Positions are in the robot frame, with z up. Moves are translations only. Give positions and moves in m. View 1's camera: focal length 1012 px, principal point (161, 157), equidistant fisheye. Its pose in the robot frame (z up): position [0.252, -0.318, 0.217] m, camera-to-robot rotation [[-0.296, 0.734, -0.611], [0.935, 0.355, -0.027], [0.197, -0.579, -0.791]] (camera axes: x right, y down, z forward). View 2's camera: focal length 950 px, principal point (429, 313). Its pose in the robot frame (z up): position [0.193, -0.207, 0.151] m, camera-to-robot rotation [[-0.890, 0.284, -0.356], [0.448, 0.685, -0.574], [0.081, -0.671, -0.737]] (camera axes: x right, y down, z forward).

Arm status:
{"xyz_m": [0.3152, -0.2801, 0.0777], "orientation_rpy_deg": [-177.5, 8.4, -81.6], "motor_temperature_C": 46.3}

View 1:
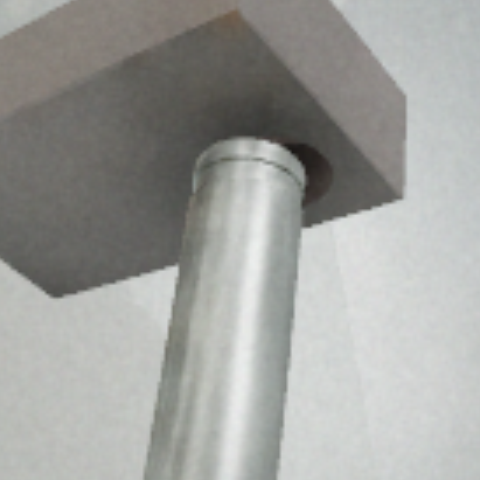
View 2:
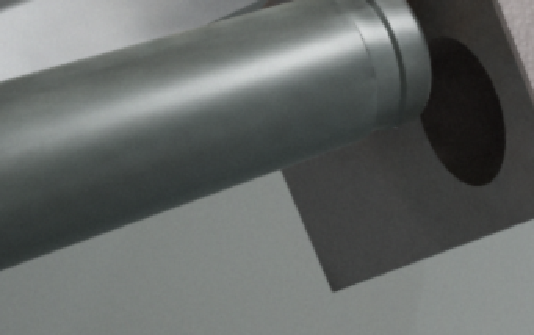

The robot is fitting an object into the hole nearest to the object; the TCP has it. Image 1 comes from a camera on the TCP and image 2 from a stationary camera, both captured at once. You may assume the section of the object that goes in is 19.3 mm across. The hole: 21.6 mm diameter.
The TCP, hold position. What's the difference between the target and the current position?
[0.0000, 0.0000, 0.0000]
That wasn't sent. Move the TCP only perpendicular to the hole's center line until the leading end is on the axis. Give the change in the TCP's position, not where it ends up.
[-0.0009, 0.0063, -0.0086]
